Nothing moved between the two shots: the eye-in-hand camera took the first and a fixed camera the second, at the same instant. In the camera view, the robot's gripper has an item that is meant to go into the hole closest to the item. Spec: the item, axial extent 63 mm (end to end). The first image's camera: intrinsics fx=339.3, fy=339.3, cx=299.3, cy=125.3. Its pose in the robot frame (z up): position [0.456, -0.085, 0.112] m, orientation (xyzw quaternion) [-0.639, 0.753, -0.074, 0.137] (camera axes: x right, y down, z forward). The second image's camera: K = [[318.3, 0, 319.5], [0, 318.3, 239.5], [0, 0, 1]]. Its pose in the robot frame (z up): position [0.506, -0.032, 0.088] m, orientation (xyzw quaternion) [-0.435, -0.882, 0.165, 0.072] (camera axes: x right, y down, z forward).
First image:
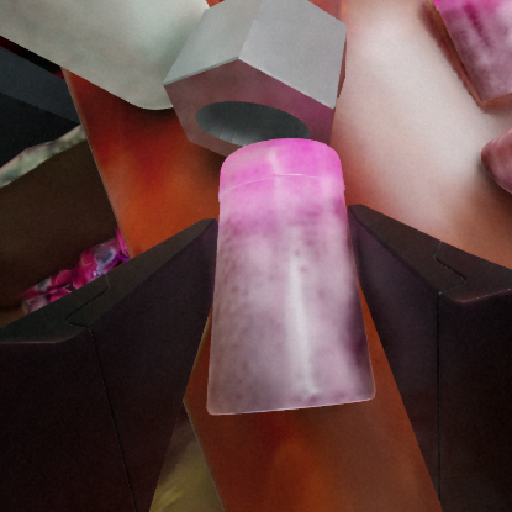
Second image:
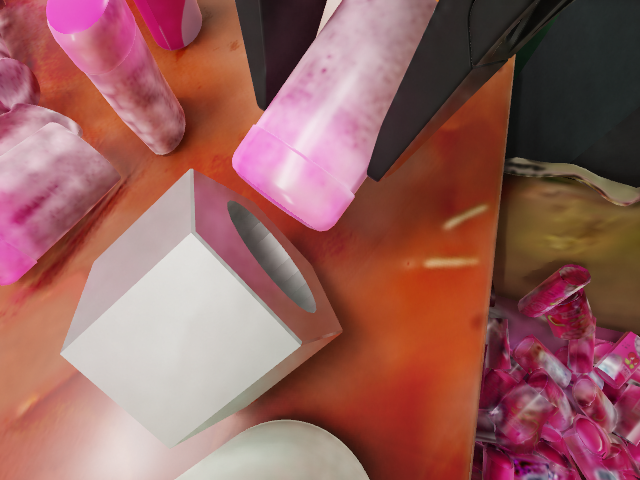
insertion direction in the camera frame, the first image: [0.18, -0.79, 0.59]
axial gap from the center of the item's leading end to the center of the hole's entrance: 9 mm
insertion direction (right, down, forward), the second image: [-0.76, 0.64, 0.15]
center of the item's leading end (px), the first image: (280, 154)

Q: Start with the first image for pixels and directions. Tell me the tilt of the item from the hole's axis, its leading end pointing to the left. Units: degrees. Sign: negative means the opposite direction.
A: 14

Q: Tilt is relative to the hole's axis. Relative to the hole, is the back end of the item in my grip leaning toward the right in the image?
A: Yes
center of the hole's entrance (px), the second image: (272, 253)
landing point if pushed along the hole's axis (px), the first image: (285, 131)
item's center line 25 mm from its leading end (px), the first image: (283, 229)

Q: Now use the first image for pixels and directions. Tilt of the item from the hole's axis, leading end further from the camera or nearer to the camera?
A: further
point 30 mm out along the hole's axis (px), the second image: (354, 182)
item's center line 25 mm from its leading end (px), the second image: (324, 130)
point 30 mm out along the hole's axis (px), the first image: (224, 208)

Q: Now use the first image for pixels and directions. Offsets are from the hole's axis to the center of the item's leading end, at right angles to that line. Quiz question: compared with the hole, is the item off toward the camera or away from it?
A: Toward it

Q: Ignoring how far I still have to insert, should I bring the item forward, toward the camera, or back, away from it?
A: I should bring it back.
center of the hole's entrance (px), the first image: (251, 127)
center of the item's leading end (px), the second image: (273, 202)
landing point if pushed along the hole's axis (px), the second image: (250, 222)

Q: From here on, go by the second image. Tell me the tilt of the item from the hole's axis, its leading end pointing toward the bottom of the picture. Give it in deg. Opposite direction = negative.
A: 13

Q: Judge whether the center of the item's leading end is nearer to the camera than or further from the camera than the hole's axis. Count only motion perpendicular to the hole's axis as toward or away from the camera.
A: further

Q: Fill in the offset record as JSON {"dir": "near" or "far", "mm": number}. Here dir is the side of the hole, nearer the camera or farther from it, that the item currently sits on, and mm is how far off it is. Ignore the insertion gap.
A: {"dir": "far", "mm": 5}
